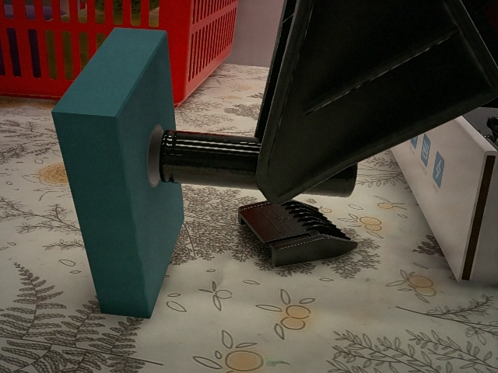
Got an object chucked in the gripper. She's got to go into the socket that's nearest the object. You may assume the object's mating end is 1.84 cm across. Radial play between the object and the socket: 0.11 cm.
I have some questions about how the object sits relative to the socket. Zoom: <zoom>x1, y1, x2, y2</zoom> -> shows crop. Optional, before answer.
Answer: <zoom>110, 40, 300, 230</zoom>
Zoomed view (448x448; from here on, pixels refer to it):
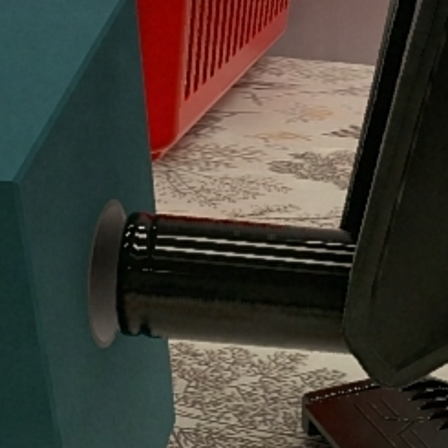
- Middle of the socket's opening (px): (109, 273)
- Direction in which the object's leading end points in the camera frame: [-1.00, -0.09, -0.04]
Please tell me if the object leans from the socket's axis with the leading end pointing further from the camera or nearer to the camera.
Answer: Nearer
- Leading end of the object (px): (122, 273)
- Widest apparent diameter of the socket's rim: 134 px
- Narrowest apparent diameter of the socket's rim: 36 px
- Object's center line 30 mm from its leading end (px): (325, 290)
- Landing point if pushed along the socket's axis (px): (97, 270)
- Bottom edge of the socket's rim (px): (104, 341)
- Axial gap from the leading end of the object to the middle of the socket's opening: 3.9 mm
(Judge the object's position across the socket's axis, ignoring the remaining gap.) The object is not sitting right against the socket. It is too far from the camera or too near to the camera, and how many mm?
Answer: Too near to the camera, by 6.8 mm.
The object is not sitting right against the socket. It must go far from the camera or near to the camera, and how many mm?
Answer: Far from the camera, by 6.8 mm.
